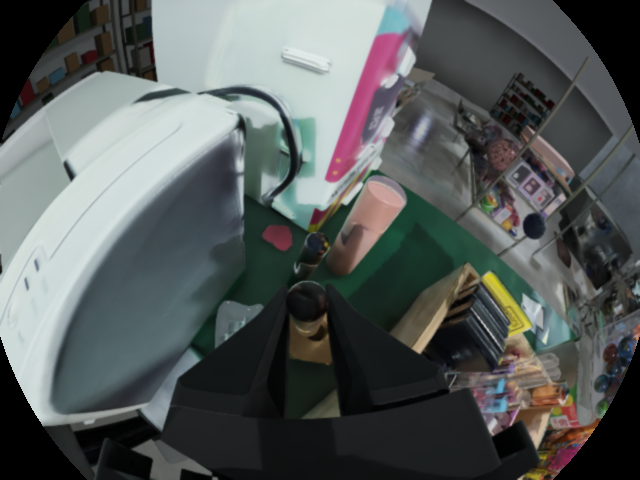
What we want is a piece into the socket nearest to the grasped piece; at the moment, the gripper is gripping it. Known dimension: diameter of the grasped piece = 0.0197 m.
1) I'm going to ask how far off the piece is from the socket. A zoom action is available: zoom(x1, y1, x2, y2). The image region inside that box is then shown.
zoom(250, 280, 350, 380)
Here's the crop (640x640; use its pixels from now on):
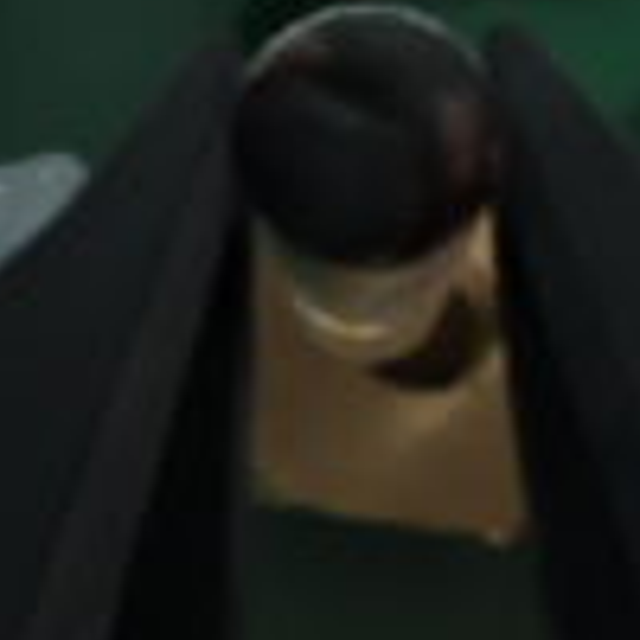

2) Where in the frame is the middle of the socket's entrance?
[423, 314]

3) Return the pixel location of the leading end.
[367, 291]

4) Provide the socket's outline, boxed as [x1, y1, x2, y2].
[344, 237, 502, 392]

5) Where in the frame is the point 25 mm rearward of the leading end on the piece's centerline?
[367, 266]

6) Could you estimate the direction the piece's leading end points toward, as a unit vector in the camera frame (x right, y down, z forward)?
[-0.05, 0.47, 0.88]

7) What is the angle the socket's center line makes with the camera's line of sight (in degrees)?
14

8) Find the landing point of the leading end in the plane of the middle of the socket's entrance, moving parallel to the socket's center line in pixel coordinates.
[345, 314]

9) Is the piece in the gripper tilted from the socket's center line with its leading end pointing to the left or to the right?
right

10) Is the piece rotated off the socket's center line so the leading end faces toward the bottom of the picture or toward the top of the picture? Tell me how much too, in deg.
3° up

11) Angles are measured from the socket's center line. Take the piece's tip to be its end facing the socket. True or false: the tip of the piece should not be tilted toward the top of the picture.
True
